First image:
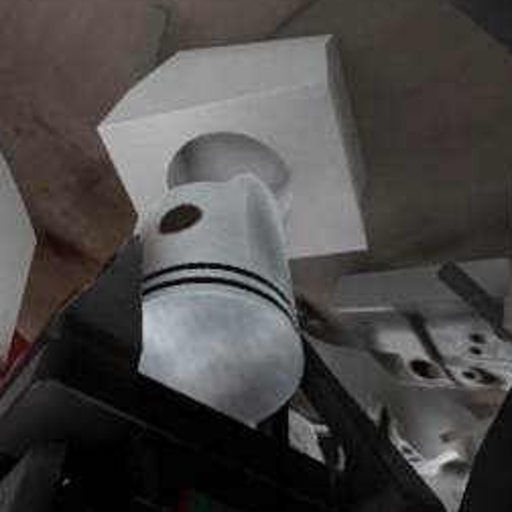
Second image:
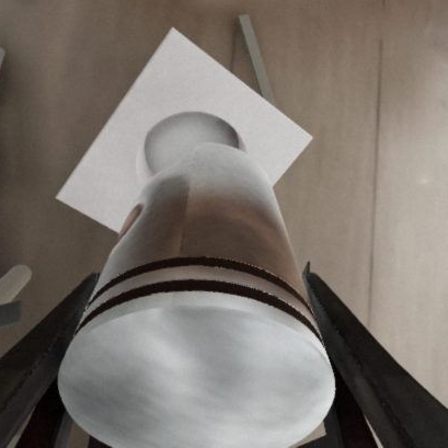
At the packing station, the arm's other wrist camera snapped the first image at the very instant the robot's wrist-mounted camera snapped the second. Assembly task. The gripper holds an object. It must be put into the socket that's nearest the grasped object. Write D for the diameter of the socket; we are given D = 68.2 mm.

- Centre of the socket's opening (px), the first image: [229, 187]
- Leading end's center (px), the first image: [210, 222]
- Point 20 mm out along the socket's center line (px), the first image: [222, 211]
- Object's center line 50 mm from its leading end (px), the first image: [205, 307]
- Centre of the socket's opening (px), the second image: [193, 166]
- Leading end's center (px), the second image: [206, 202]
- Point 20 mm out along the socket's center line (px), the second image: [193, 180]
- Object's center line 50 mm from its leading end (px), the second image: [201, 300]
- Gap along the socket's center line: 37.3 mm
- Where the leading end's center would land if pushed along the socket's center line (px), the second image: [203, 172]
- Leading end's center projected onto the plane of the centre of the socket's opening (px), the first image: [224, 176]
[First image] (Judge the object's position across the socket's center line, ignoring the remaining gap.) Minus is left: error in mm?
-4.1 mm
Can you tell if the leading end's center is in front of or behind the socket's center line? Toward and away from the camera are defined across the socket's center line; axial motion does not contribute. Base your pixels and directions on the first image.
In front
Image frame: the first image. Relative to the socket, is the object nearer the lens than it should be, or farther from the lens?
Nearer
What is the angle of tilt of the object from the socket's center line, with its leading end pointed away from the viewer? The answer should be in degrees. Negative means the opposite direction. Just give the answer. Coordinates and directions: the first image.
6
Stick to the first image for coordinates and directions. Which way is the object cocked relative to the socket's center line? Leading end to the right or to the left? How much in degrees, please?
Left, 8°
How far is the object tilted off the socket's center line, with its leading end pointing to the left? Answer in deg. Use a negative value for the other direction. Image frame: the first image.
8
